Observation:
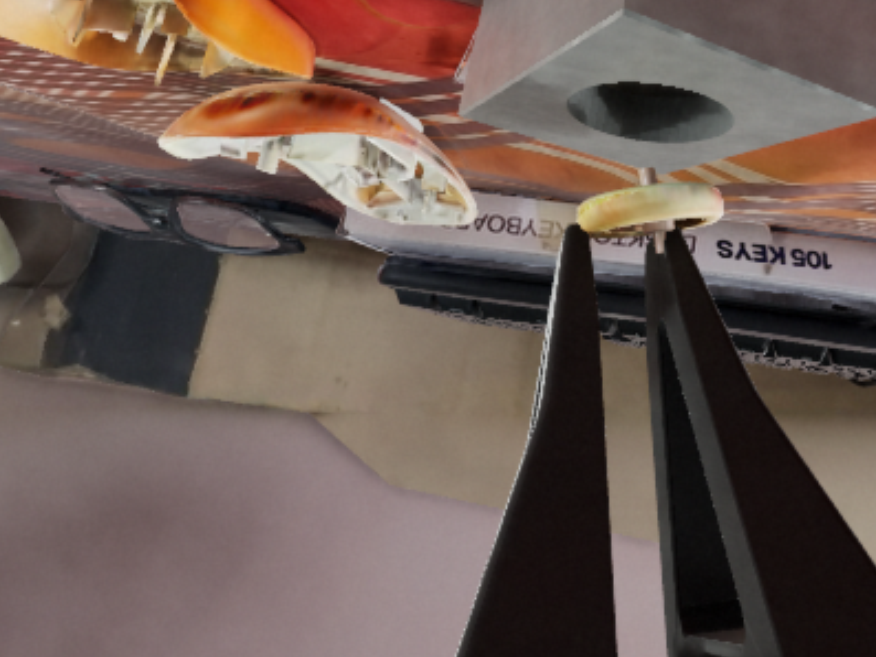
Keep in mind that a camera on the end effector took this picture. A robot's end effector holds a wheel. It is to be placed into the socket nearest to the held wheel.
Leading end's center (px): (646, 169)
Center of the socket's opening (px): (649, 115)
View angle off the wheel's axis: 80 degrees
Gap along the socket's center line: 6.5 mm
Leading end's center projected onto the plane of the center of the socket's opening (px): (652, 132)
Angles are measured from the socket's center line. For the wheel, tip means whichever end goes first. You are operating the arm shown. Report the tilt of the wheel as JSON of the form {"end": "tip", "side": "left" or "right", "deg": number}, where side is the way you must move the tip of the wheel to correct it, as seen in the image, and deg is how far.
{"end": "tip", "side": "right", "deg": 15}
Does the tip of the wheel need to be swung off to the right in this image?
Yes.
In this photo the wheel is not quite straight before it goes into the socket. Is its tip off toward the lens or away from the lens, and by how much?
Toward the lens, 4°
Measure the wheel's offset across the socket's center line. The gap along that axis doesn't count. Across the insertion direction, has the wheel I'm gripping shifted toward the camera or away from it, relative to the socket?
It has shifted away from the camera.
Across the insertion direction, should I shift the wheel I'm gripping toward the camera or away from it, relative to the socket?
I should shift it toward the camera.
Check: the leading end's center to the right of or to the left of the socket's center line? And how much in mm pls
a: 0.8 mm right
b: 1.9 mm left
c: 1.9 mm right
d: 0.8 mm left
a
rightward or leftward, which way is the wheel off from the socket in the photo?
rightward
